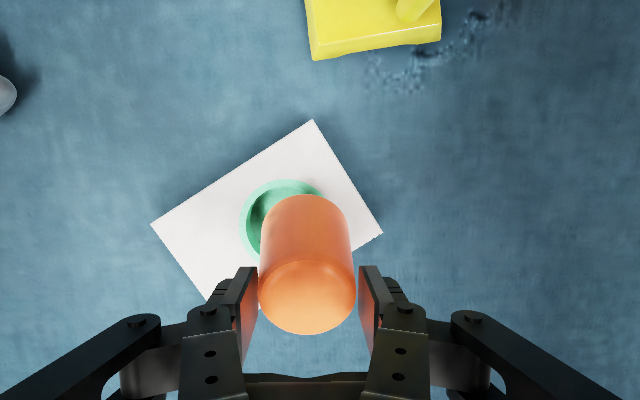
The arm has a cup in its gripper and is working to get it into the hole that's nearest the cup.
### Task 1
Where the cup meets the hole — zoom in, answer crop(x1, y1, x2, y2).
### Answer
crop(260, 150, 470, 360)
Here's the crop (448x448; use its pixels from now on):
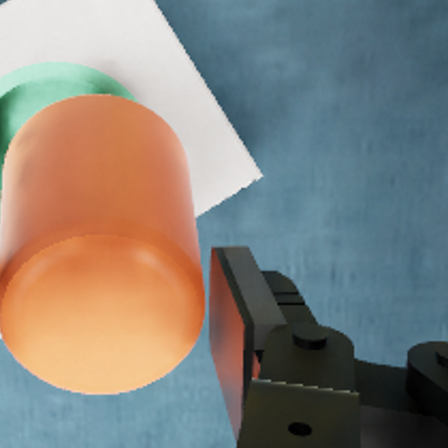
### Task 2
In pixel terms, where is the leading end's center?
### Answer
x=96, y=178
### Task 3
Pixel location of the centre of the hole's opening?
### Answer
x=56, y=163
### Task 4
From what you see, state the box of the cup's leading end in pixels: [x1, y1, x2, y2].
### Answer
[3, 93, 188, 255]
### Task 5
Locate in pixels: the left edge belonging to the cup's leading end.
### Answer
x=3, y=178
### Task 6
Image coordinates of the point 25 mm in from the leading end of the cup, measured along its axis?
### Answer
x=95, y=235
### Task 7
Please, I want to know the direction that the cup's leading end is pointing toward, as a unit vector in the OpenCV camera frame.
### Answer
[-0.03, -0.41, 0.91]
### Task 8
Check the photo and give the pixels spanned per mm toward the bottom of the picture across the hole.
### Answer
3.7
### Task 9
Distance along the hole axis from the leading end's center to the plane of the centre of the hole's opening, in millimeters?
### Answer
Unclear from nearly end-on: about 12 to 35 mm. A side view would settle it.
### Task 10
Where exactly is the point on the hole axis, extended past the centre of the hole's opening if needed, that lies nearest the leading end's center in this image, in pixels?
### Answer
x=53, y=179
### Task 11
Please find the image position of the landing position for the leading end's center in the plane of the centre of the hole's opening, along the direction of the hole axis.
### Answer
x=96, y=162
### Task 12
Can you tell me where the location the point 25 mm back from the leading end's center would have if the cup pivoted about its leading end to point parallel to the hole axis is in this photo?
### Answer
x=95, y=207
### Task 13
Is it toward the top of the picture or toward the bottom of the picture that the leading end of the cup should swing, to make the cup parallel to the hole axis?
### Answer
down
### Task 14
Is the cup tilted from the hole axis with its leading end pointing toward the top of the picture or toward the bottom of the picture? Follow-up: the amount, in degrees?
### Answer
15 degrees up
